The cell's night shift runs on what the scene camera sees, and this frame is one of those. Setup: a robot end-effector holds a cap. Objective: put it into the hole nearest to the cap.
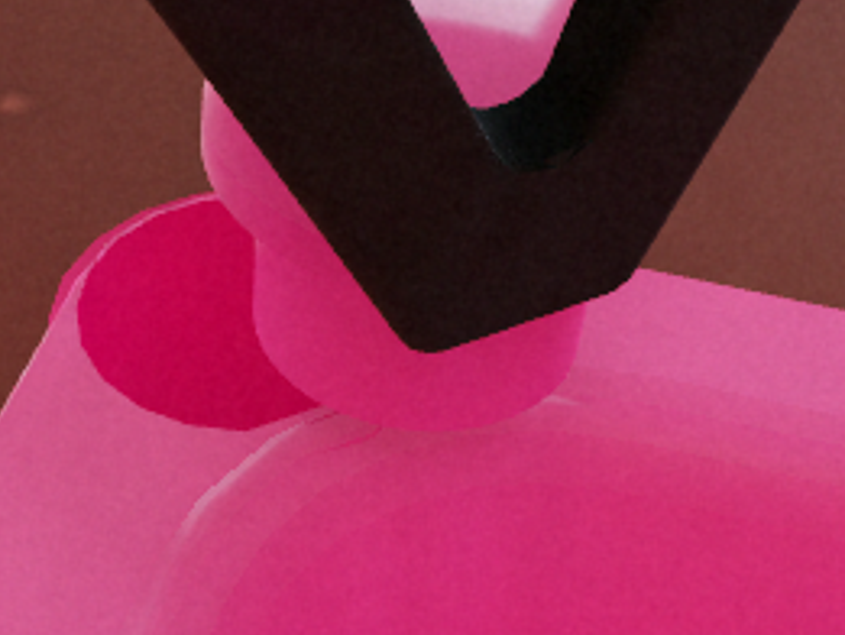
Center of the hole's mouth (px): (249, 308)
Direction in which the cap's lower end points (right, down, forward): [-0.12, 0.71, 0.69]
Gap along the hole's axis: 5 mm
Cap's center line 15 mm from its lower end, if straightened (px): (423, 142)
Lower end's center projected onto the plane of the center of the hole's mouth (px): (415, 367)
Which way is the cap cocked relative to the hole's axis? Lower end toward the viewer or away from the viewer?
Toward
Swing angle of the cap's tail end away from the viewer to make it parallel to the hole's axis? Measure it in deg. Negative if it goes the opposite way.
-2.0
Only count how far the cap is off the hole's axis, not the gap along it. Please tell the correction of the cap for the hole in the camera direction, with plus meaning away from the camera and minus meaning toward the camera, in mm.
+6 mm
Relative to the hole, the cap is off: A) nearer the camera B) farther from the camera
A
